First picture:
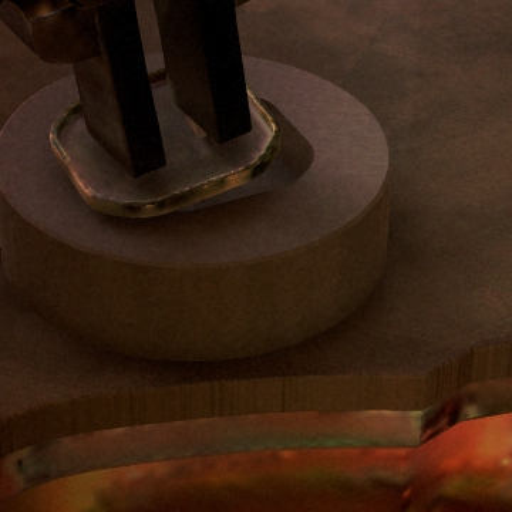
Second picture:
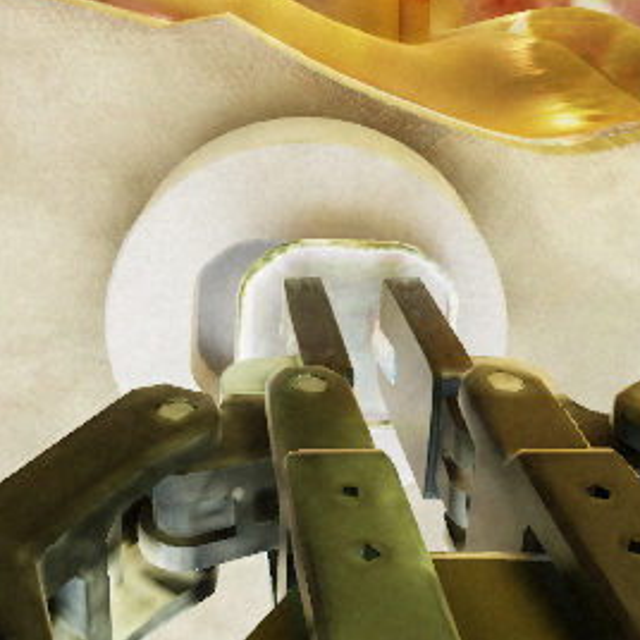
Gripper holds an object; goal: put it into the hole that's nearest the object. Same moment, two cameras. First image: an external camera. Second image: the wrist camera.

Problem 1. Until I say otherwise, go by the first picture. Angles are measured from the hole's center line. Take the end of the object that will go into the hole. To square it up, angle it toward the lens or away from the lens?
Toward the lens
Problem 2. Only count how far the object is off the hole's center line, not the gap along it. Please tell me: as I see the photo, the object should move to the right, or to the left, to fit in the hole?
To the right
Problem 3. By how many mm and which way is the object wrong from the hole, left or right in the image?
5.5 mm left
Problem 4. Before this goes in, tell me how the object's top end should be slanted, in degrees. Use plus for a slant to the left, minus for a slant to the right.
-5°
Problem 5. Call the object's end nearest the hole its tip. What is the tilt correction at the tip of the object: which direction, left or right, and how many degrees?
Left, 5°
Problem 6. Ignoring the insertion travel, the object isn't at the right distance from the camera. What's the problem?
It's too close to the camera.
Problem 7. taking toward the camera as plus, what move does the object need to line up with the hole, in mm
-6.4 mm
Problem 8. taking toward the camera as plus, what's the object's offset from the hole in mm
+6.4 mm
